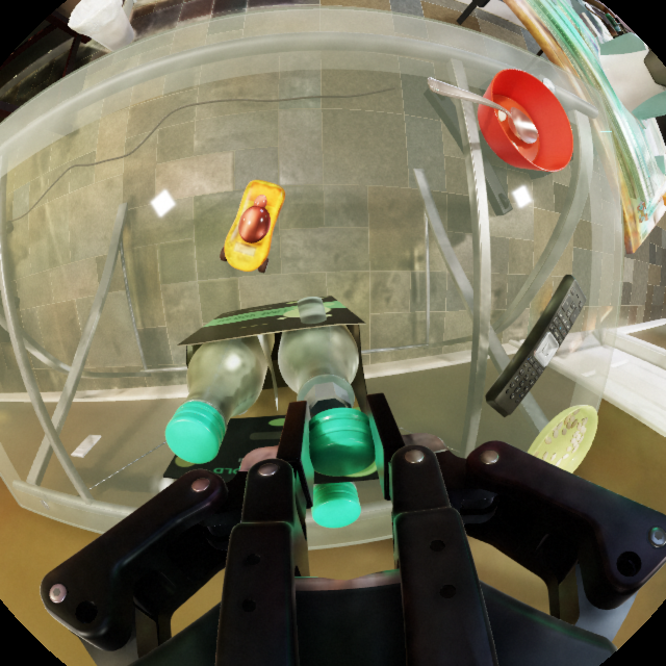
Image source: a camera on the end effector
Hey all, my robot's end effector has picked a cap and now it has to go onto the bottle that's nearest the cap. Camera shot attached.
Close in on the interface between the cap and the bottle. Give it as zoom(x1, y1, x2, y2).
zoom(280, 360, 390, 470)
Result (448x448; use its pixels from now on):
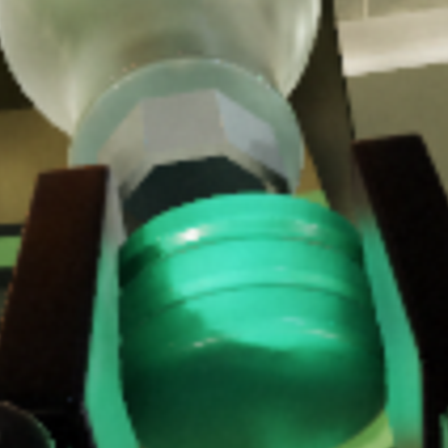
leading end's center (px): (238, 275)
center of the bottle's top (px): (200, 228)
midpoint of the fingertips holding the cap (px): (239, 233)
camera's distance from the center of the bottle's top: 12.0 cm
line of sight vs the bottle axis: 32.3°
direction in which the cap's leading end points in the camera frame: [-0.09, -0.57, 0.82]
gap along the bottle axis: 6.0 mm
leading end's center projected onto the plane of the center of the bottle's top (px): (230, 242)
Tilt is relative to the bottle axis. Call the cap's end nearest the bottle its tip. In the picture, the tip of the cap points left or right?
right
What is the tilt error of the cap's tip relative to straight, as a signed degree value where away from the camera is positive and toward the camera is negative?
-18.8°
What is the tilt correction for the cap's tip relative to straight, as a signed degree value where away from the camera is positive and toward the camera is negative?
+18.8°
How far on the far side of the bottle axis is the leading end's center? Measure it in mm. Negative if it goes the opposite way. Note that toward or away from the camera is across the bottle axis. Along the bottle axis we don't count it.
2.3
